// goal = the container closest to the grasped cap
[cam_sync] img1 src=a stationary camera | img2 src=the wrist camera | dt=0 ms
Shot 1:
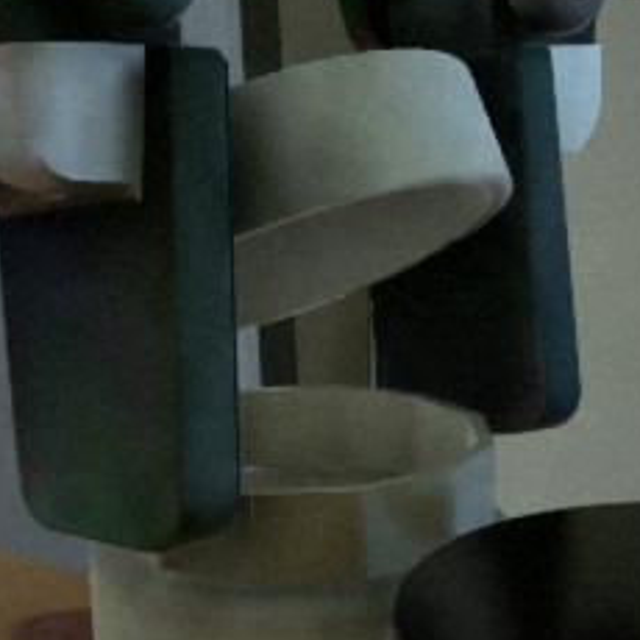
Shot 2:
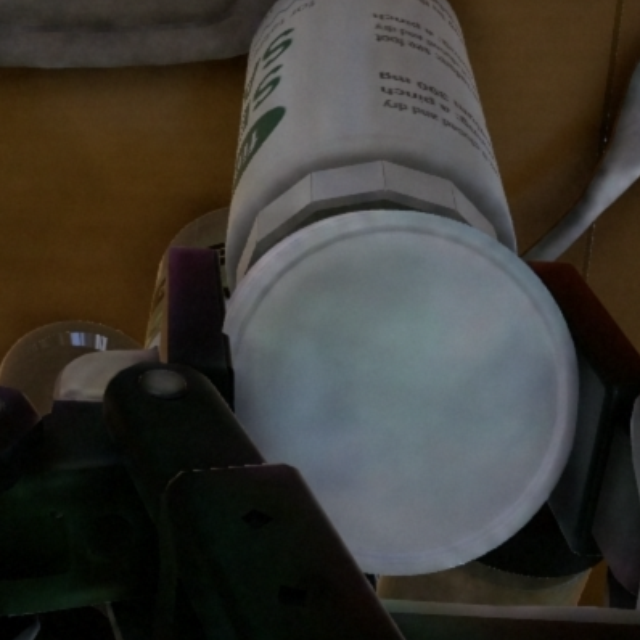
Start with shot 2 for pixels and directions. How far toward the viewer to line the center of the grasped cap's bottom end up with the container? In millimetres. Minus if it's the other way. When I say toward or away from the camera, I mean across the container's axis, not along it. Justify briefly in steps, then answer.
Shot 2: leading end at (379, 379), container at (372, 308)
Shot 1: leading end at (297, 269), container at (300, 433)
Let g be the gap along the axis, d the offset away from shot 2's camera, and s the offset to the right in shot 2
s ≈ 0.1 mm
In shot 2 it looks 8.7 mm out along the axis: 0.55 g + 0.83 d = 8.7
In shot 1 it looks 14.9 mm out along the axis: 0.96 g - 0.15 d + 0.23 s = 14.9
Solving: g = 15.5 mm, d = 0.2 mm
Answer: 0.2
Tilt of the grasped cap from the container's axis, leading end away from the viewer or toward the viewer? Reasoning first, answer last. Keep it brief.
Leading end at (379, 379)
10 mm back along its center line: (394, 391)
If it were straight, that would be at (384, 431)
The difference has a component of 32.2 px toward the viewer
At about 6.94 px/mm, that's 32.2 / 6.94 = 4.6 mm
Its tail end leans asin(4.6 / 10) = 27° that way, so its leading end points away from the viewer
Answer: Away
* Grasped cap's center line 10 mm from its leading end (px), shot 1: (261, 169)
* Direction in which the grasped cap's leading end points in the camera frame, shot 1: [0.33, 0.93, -0.17]
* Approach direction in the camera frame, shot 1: [0.03, 0.97, 0.24]
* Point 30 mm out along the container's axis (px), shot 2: (385, 455)
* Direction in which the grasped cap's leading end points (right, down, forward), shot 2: [0.03, -0.02, 1.00]
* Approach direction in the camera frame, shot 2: [0.12, -0.50, 0.86]
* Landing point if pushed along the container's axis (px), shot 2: (373, 309)
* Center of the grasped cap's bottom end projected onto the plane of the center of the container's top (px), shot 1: (302, 433)
